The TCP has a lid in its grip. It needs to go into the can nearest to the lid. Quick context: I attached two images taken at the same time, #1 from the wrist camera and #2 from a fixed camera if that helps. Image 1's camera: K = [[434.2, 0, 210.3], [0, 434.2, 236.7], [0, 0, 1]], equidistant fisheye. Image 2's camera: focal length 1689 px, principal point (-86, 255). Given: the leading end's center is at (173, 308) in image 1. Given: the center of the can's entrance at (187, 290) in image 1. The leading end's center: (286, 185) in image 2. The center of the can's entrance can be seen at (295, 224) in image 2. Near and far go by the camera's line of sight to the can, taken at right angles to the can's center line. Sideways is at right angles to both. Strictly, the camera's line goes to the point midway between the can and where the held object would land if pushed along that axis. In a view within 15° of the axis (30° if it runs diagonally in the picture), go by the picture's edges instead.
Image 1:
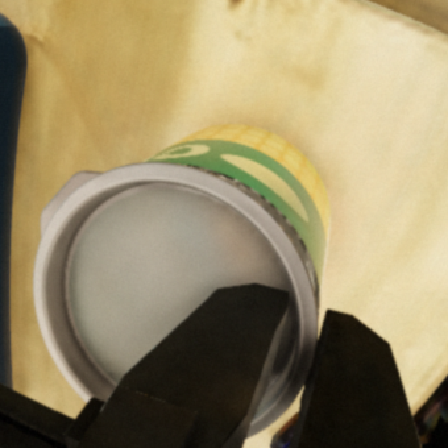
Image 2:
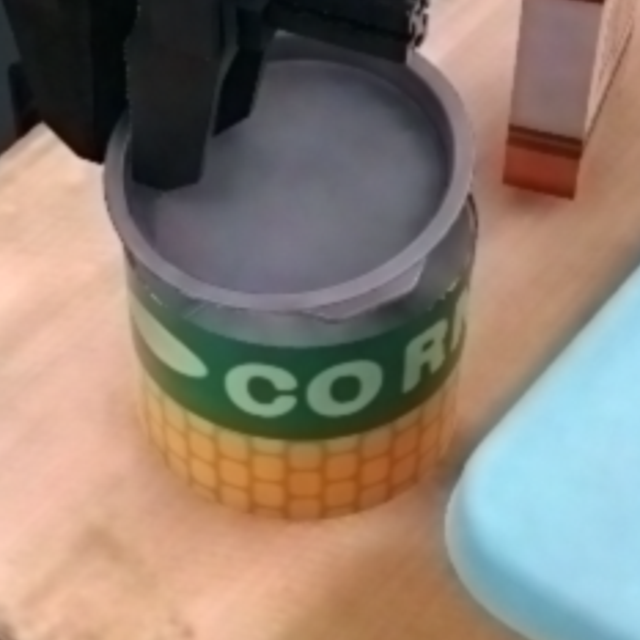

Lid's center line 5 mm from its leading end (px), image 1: (164, 317)
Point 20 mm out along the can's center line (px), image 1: (155, 337)
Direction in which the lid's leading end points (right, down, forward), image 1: [0.29, -0.23, 0.93]
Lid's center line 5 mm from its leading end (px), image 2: (284, 168)
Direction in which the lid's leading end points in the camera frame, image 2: [0.24, 0.56, 0.79]
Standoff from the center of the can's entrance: 12 mm
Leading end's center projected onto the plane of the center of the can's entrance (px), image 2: (286, 231)
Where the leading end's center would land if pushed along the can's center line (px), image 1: (190, 282)
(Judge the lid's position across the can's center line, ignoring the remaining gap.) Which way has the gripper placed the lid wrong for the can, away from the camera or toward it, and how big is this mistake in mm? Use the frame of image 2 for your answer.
Toward the camera, 2 mm.
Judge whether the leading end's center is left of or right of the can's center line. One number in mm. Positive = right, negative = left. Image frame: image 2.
-2
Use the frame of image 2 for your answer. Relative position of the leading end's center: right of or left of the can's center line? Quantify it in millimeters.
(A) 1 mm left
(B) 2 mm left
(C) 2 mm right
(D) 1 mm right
B
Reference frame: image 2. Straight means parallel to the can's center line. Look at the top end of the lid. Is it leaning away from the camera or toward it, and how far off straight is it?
Toward the camera, 10.2 degrees
